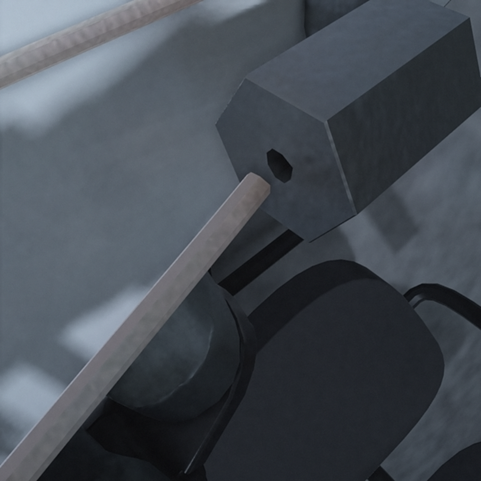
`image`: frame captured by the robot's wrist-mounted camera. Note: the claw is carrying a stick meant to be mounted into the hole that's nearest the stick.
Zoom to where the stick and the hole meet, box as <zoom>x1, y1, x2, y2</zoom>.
<zoom>190, 130, 330, 270</zoom>
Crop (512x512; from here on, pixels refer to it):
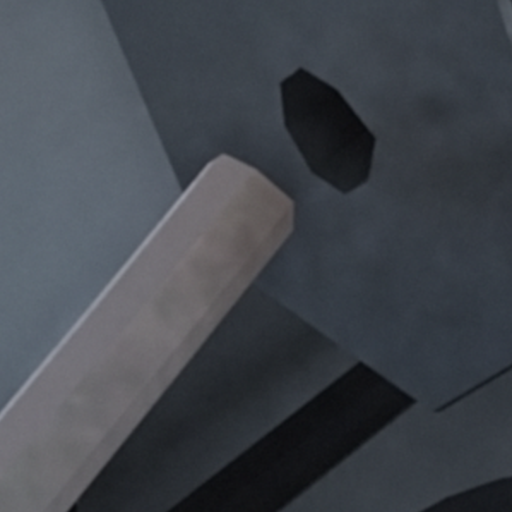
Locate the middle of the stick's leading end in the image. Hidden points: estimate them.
(252, 195)
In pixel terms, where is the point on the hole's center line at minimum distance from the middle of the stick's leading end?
(253, 187)
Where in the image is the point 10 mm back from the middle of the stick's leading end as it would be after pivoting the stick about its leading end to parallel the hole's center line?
(136, 281)
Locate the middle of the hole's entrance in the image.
(326, 133)
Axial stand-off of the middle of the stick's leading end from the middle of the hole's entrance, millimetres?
6.7 mm
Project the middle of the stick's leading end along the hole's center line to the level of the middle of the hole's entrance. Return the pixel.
(324, 142)
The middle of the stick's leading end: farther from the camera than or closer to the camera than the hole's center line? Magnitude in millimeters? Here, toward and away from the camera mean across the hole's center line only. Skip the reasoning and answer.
0.7 mm farther
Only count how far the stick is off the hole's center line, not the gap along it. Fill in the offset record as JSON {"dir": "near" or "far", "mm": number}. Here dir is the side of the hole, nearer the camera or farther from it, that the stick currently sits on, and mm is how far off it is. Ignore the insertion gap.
{"dir": "far", "mm": 0.7}
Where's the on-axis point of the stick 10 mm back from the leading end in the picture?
(157, 310)
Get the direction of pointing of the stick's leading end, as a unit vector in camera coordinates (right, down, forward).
[0.58, -0.73, 0.36]
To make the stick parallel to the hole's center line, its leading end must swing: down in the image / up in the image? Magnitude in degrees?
12° down
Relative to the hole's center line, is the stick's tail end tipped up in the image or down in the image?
down
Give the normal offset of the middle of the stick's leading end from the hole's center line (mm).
0.8
